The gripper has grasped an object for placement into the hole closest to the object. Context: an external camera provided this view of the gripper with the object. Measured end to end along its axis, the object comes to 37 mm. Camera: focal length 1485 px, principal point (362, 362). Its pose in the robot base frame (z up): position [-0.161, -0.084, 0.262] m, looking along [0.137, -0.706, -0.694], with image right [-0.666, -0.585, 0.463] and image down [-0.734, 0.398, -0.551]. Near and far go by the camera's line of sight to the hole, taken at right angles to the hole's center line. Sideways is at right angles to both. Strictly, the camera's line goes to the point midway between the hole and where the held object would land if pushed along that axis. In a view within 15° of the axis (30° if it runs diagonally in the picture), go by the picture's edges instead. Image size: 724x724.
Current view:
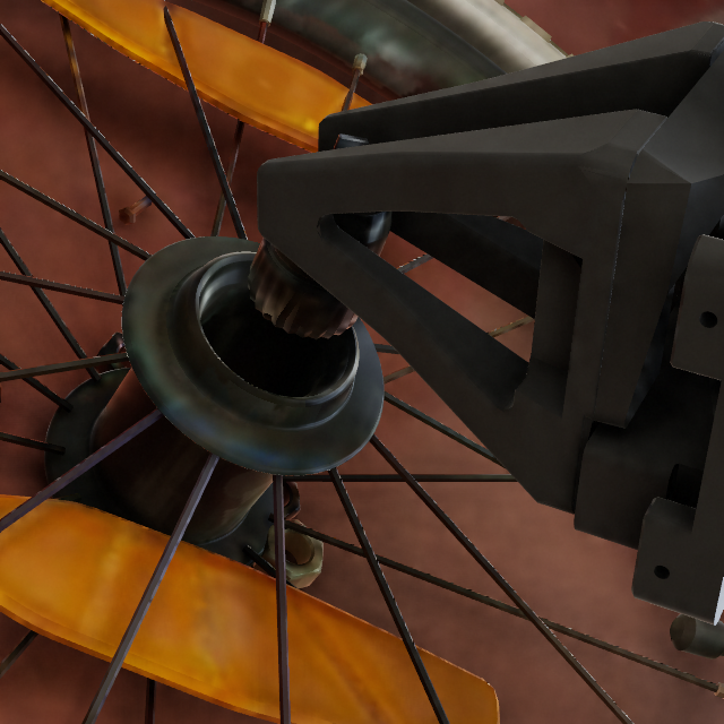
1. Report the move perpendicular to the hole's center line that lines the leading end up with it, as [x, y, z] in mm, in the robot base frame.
[0.2, 3.3, 0.0]

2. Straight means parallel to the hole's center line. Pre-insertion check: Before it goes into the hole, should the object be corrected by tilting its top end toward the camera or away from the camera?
Its top end should be tilted 4° toward the camera.

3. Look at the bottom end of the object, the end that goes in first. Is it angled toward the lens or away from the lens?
toward

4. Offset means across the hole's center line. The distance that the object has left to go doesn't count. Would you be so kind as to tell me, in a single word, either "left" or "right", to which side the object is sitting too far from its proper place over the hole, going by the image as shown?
right

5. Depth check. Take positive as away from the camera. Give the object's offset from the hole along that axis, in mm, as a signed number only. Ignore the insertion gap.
+3.1

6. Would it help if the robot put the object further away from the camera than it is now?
No

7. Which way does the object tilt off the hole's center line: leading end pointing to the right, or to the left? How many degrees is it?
right, 11 degrees
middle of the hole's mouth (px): (277, 325)
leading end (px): (300, 302)
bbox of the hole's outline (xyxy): [199, 257, 352, 395]
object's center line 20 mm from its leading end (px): (331, 228)
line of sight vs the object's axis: 51 degrees
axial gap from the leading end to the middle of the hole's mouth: 6.1 mm
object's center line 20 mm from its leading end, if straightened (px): (345, 242)
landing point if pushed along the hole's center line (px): (287, 319)
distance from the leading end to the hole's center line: 3.3 mm
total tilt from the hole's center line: 12 degrees
